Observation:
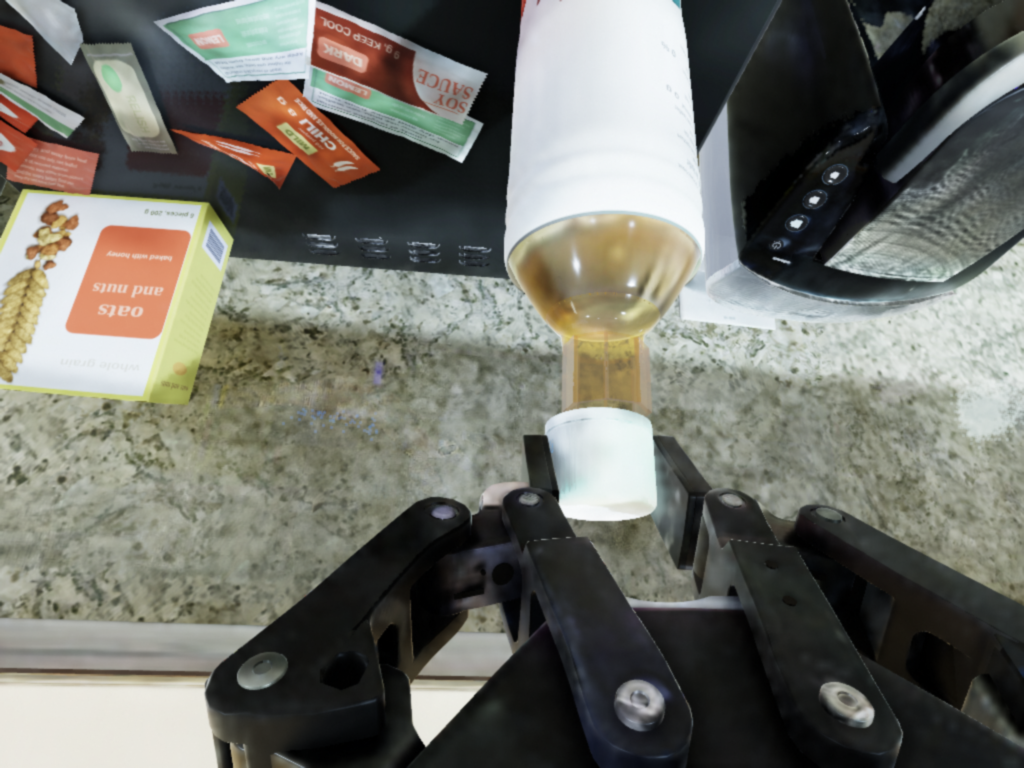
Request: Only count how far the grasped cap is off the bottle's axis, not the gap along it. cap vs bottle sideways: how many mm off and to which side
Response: 2.7 mm, left

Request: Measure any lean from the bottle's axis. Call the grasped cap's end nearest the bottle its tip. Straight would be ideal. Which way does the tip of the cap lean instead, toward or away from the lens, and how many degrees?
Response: Away from the lens, 6°

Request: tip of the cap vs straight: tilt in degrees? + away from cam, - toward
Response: +6°

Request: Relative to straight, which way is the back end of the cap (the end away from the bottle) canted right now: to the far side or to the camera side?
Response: Camera side
